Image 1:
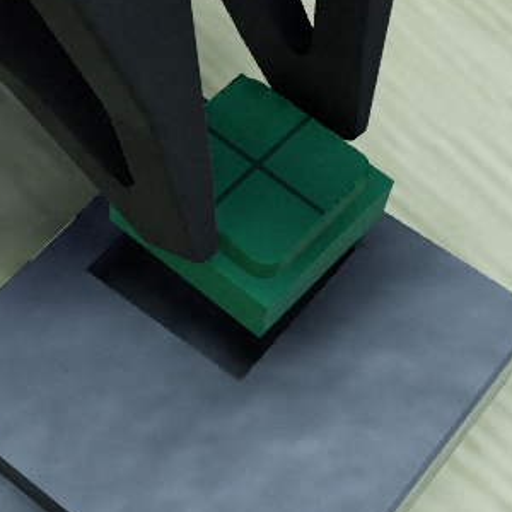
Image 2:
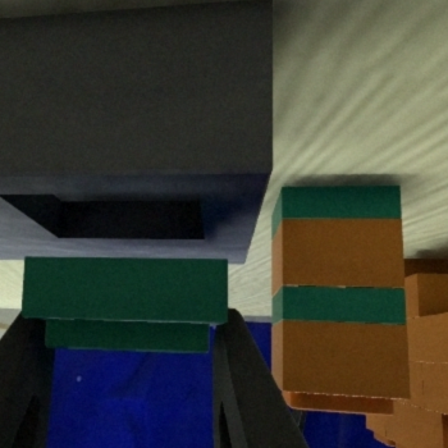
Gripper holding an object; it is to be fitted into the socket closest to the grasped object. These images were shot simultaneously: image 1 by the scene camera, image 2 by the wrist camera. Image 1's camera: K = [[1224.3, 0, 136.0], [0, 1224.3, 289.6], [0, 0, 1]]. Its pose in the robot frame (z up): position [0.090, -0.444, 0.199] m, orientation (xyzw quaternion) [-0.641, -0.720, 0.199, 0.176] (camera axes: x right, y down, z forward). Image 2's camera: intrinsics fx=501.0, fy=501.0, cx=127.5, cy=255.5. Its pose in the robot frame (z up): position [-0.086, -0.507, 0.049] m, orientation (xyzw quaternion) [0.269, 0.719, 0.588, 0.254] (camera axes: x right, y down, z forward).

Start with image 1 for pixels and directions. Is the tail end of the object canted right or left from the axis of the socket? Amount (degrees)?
right, 2 deg

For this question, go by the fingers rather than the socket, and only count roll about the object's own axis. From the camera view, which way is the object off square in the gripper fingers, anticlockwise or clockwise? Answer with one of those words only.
anticlockwise

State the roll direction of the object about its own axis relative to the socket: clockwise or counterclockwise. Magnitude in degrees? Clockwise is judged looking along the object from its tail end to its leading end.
clockwise, 3 deg

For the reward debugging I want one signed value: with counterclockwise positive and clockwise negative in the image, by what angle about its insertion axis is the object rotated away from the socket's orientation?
-3°

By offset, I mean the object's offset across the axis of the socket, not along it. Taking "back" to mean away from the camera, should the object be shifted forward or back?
forward

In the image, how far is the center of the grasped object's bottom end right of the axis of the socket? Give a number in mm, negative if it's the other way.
3.3

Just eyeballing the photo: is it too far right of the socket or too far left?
It's too far right.

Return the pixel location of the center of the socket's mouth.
(221, 259)

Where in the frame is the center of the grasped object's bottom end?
(246, 216)

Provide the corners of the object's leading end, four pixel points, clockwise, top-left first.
(109, 219), (235, 107), (383, 214), (259, 338)

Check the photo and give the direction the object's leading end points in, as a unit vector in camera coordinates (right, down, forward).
[-0.03, 0.50, 0.86]

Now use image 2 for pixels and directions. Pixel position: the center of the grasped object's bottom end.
(135, 270)

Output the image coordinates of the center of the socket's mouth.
(114, 220)

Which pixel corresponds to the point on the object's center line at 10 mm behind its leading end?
(133, 325)

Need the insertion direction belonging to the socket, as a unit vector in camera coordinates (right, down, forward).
[0.05, -0.98, 0.18]

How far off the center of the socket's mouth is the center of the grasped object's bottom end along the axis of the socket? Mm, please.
9.2 mm

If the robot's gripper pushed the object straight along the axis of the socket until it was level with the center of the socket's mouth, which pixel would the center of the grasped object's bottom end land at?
(137, 221)

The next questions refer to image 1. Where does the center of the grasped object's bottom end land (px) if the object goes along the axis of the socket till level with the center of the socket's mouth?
(242, 247)

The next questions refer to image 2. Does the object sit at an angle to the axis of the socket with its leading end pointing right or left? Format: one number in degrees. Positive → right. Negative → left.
-1
